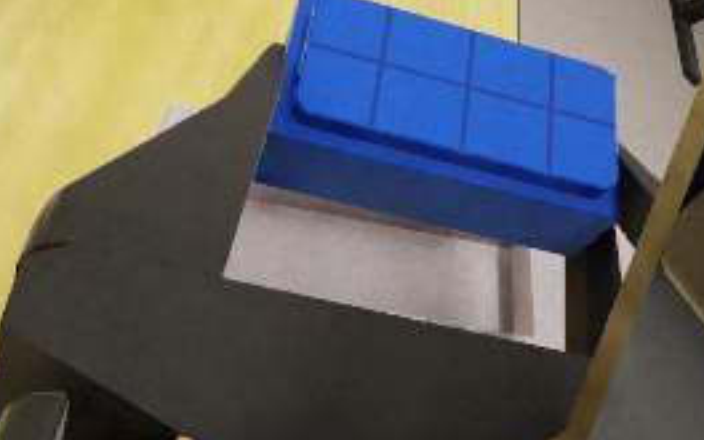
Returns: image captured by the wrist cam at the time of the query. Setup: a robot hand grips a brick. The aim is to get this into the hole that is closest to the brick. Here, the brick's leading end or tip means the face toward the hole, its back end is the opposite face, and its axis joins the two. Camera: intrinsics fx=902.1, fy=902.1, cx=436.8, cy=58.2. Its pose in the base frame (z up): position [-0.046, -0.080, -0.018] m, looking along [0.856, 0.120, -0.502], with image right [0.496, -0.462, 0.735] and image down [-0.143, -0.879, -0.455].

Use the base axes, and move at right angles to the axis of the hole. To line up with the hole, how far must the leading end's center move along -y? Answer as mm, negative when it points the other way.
-4
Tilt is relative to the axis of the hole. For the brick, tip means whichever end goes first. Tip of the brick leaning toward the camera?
No
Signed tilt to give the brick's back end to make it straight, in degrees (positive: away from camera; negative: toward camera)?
+15°
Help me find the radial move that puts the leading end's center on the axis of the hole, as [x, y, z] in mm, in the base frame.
[4.6, 4.5, -1.0]
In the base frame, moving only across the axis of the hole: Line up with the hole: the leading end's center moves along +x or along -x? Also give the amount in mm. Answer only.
+x, 5 mm
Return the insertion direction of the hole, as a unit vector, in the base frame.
[0.29, -0.49, -0.82]
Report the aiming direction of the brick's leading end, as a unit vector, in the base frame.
[0.44, -0.23, -0.87]
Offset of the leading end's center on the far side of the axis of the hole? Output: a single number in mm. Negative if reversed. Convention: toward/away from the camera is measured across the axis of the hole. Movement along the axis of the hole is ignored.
-6
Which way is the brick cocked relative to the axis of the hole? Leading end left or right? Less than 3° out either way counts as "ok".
left
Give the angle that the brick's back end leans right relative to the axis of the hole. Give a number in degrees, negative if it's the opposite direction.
9
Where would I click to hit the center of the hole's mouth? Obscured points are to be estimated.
(386, 243)
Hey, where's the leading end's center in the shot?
(426, 148)
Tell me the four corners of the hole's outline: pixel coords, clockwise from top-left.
(252, 158), (527, 212), (535, 338), (217, 282)
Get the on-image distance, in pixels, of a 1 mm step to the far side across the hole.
3.4
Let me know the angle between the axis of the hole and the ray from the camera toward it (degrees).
41°
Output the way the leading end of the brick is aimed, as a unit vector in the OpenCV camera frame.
[-0.32, 0.53, 0.78]
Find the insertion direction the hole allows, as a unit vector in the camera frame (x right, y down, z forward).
[-0.24, 0.76, 0.60]
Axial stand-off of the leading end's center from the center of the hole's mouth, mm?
38 mm
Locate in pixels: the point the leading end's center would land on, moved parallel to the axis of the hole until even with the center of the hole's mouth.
(387, 267)
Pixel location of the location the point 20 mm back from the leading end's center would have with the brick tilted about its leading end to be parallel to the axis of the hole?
(451, 72)
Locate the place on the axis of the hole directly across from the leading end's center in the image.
(424, 125)
